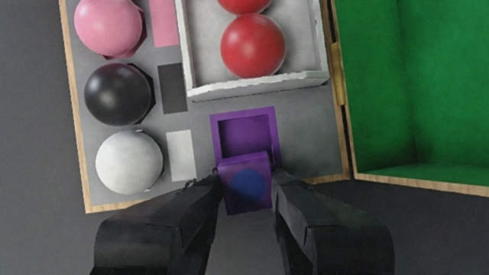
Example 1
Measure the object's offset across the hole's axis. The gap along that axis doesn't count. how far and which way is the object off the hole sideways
1 mm right
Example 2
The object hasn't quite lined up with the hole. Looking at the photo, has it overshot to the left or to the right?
It has overshot to the right.
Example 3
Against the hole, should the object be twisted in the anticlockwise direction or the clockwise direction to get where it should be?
clockwise
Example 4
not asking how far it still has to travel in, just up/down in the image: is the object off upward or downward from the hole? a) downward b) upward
a
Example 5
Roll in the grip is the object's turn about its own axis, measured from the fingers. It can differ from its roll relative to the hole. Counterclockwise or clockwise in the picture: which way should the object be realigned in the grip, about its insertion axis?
clockwise
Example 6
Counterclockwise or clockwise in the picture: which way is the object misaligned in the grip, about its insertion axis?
counterclockwise
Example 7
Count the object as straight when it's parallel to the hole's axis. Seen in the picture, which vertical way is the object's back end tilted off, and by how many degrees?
Down, 5°
